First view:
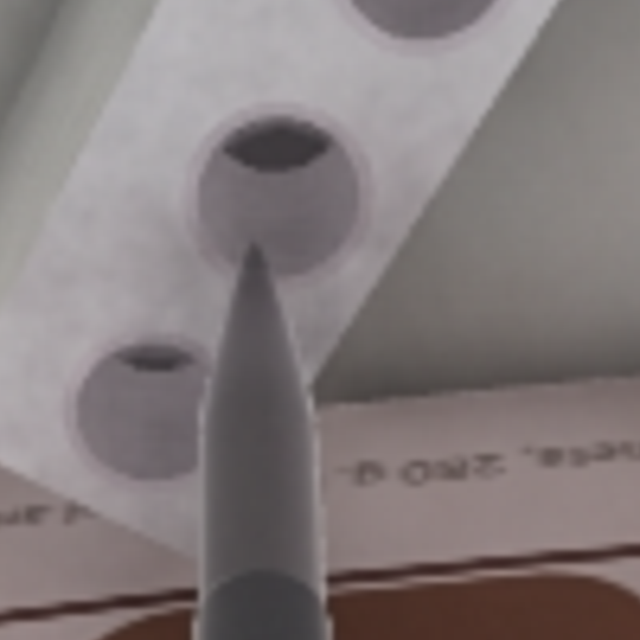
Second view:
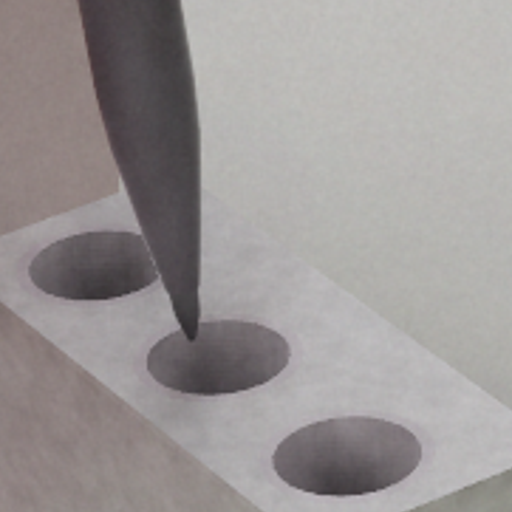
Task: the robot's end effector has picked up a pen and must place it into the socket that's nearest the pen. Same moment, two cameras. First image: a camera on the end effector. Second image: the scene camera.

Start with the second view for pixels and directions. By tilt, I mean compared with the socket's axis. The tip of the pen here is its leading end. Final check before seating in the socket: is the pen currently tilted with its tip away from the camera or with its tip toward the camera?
It is tilted with its tip 2° toward the camera.
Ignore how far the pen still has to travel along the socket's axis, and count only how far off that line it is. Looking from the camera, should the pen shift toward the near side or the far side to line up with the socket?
Near side
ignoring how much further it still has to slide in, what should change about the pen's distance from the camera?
make it closer
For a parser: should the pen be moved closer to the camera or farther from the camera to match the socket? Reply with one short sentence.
It should be moved closer to the camera.
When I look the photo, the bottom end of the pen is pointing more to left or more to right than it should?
right
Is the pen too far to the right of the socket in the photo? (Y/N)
N
